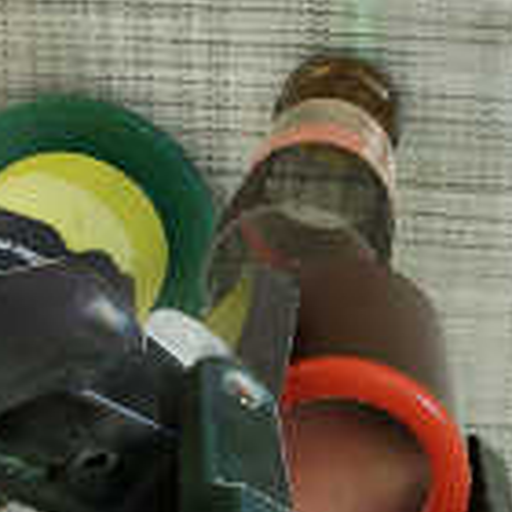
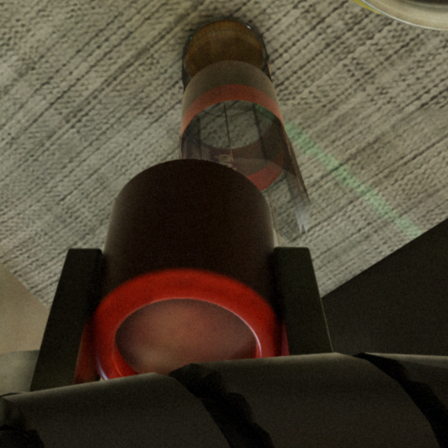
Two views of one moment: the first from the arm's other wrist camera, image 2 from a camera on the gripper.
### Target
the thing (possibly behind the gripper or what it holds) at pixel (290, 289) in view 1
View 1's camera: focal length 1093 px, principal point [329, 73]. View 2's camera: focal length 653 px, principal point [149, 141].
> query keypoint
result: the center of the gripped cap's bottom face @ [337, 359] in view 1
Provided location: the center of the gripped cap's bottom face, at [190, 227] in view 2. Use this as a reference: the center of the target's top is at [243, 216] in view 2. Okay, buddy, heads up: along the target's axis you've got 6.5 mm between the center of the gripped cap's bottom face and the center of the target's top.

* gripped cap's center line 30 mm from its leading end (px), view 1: [328, 458]
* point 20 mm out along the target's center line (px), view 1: [273, 345]
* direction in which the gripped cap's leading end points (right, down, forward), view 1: [0.05, -0.22, 0.97]
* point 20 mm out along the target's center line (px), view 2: [250, 266]
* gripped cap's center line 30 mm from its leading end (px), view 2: [188, 320]
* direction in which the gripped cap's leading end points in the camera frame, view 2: [0.06, -0.50, 0.87]
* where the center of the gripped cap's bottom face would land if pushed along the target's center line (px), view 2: [190, 212]
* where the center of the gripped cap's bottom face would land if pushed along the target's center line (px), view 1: [341, 341]
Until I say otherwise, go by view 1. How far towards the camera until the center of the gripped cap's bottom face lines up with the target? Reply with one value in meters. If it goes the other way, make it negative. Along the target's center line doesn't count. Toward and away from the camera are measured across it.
0.0073
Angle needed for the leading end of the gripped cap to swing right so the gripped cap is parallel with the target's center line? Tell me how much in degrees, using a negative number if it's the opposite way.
2.6
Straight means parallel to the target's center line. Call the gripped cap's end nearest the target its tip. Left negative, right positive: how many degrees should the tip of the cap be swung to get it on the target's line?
2.6°
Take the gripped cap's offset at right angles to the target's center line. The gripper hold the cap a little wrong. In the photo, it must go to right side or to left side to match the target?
Left side
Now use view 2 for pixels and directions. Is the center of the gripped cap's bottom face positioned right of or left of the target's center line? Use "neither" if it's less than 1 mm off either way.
left
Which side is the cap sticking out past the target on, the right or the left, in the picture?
left
